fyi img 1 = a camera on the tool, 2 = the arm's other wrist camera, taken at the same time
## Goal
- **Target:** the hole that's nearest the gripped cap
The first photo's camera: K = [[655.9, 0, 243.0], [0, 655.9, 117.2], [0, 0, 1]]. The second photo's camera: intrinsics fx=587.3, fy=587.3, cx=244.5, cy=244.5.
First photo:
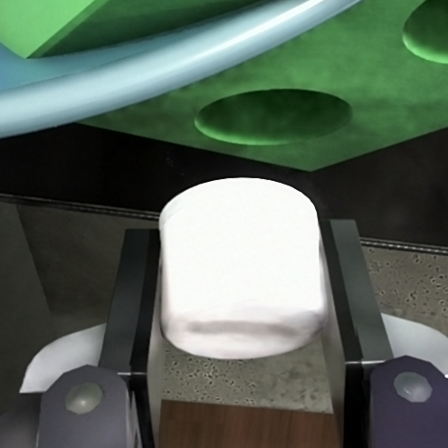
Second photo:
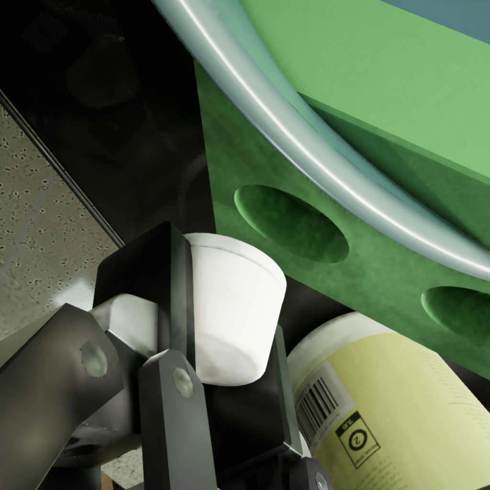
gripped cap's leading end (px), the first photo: [238, 221]
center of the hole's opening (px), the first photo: [273, 120]
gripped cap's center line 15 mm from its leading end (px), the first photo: [242, 292]
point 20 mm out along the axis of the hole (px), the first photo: [280, 215]
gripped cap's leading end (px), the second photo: [222, 271]
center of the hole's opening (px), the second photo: [290, 226]
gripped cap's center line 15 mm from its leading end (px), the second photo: [204, 327]
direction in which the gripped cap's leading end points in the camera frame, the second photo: [0.26, -0.80, 0.54]
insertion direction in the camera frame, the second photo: [0.49, -0.81, 0.33]
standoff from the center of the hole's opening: 20 mm
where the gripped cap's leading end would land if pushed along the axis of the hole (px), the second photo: [263, 205]
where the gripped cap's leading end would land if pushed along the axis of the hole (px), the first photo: [233, 126]

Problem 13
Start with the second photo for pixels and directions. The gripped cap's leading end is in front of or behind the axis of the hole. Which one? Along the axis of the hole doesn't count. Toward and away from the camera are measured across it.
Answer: in front

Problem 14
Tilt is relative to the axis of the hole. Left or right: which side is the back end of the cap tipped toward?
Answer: Right

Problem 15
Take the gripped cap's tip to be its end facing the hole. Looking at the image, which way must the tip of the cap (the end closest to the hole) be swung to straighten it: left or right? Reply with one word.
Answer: right

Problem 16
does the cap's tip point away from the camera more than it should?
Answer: yes

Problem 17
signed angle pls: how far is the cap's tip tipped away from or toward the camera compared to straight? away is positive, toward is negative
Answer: +14°
